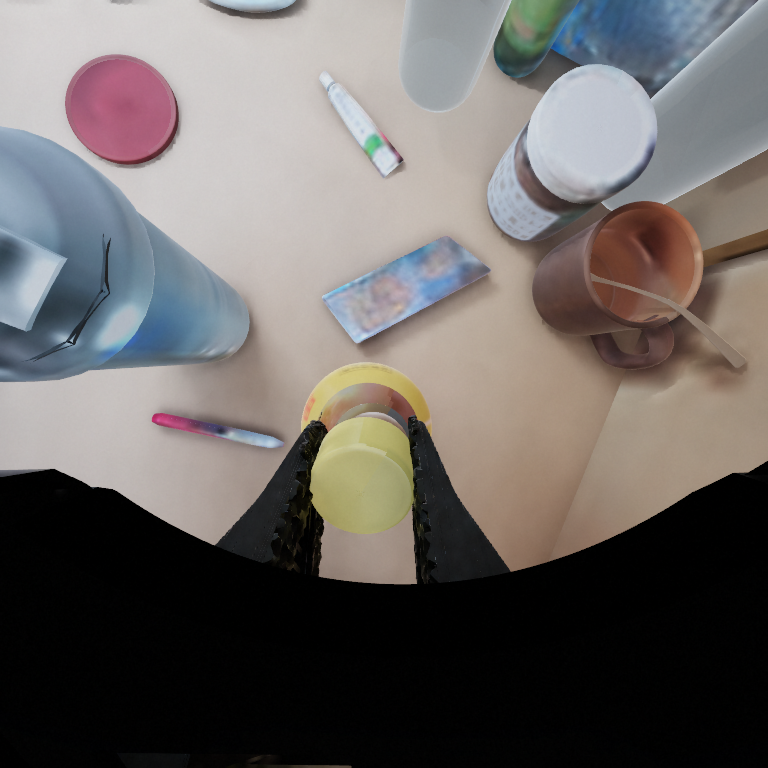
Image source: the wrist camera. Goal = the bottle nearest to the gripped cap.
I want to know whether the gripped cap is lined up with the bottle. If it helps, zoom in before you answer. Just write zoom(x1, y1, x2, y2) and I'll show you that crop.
zoom(300, 380, 470, 550)
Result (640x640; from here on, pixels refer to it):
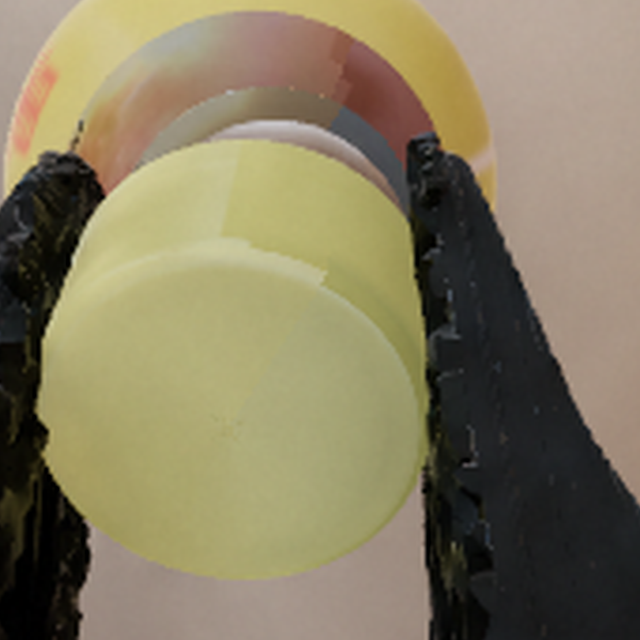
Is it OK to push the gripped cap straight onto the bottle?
No. Swing the gripped cap's back end 8° to the right and 19° toward the top of the picture, pivoting on its leading end. Move the gripped cap 3 mm to the right. Then guide it straight on.
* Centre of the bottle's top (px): (278, 270)
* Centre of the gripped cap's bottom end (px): (252, 301)
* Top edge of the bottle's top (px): (278, 140)
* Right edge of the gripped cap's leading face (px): (435, 312)
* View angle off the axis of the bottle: 13°
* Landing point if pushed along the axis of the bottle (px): (245, 260)
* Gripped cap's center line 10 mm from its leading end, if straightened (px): (258, 332)
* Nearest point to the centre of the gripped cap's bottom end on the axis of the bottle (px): (290, 312)
